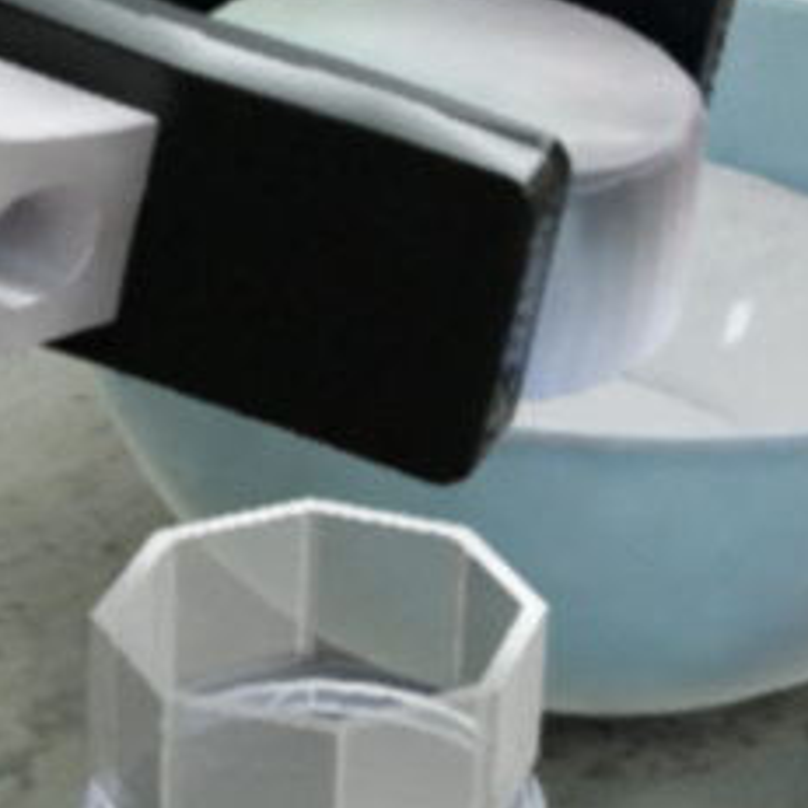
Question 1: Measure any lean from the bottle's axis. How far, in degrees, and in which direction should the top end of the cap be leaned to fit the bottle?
3° to the left
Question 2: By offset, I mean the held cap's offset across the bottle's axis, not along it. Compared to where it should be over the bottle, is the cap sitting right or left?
right
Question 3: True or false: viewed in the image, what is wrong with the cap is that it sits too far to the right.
True
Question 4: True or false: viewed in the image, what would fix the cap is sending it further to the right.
False
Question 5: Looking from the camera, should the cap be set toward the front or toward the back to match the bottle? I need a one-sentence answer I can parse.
It should be set toward the front.
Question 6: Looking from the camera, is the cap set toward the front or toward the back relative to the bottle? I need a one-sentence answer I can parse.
It is set toward the back.
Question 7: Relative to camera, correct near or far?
Near
